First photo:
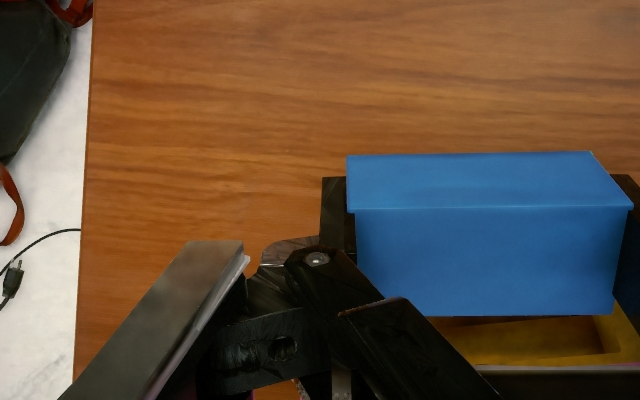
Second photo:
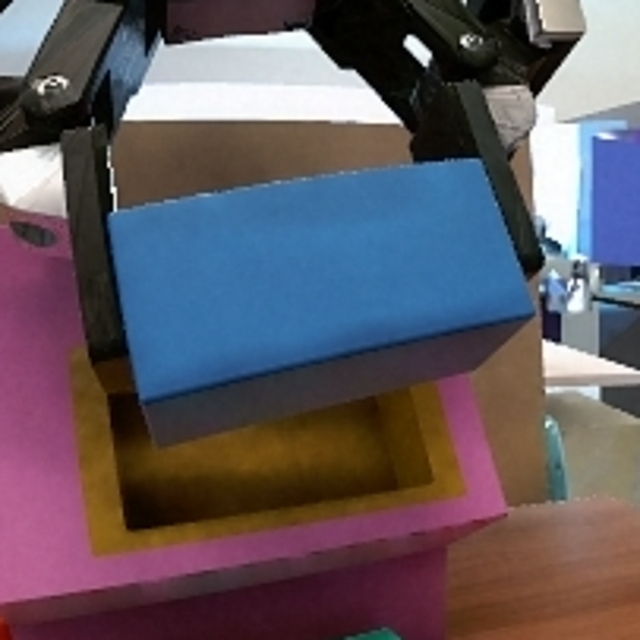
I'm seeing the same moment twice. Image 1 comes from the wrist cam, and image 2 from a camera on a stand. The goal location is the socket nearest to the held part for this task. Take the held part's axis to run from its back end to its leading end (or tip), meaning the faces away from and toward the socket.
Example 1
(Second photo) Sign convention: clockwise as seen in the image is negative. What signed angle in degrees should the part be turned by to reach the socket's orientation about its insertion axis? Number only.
-5
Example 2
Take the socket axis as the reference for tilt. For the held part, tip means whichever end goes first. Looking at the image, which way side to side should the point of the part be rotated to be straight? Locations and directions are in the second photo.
Left
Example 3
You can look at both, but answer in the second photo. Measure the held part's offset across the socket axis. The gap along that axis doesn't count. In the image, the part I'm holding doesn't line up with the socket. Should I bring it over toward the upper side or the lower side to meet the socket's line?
lower
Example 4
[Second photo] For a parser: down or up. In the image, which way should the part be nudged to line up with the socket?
down
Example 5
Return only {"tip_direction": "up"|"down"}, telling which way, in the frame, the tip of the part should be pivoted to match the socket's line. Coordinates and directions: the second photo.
{"tip_direction": "down"}
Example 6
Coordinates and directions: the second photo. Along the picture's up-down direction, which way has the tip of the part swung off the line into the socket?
Upward
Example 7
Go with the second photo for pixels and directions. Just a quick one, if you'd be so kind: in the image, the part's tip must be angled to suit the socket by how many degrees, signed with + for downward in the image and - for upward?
+8°
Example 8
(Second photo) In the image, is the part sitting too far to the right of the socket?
No
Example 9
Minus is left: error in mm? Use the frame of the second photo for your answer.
-1.4 mm
